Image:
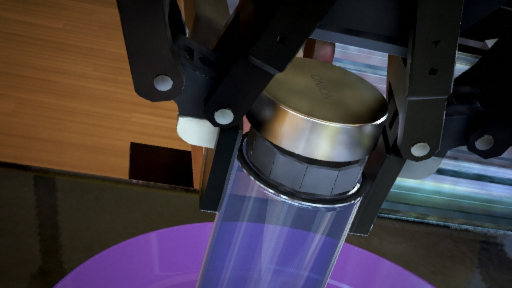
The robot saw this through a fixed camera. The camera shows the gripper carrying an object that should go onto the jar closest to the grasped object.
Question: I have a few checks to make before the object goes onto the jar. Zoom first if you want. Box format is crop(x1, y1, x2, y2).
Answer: crop(200, 20, 440, 260)
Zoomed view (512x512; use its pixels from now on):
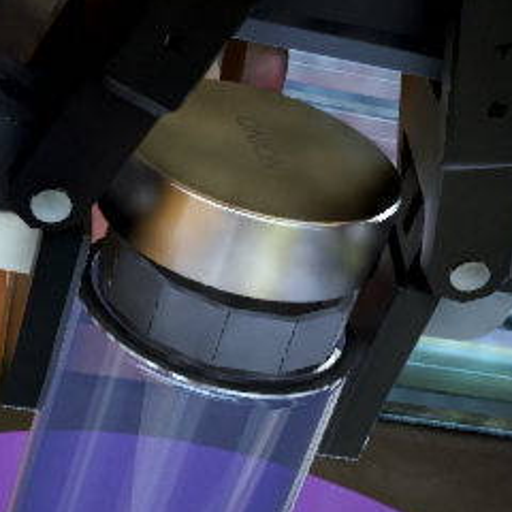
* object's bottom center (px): (236, 219)
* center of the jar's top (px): (237, 246)
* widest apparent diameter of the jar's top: 258 px
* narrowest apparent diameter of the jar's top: 120 px
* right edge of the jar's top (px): (360, 288)
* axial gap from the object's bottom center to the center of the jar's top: 1.5 mm
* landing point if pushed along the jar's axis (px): (233, 227)

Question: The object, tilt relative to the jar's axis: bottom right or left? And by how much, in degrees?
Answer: 1° right

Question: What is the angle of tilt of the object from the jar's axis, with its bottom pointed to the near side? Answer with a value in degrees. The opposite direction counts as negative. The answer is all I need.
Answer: 0

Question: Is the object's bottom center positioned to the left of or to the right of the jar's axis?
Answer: left

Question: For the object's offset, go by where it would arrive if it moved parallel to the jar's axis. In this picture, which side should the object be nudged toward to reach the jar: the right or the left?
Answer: It should be nudged toward the right.

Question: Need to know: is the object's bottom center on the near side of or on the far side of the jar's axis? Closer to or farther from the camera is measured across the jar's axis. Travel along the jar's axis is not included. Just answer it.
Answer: far side

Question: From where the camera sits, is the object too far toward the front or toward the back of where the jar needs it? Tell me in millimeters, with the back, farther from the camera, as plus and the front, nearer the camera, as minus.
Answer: +5.3 mm
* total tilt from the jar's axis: 1°
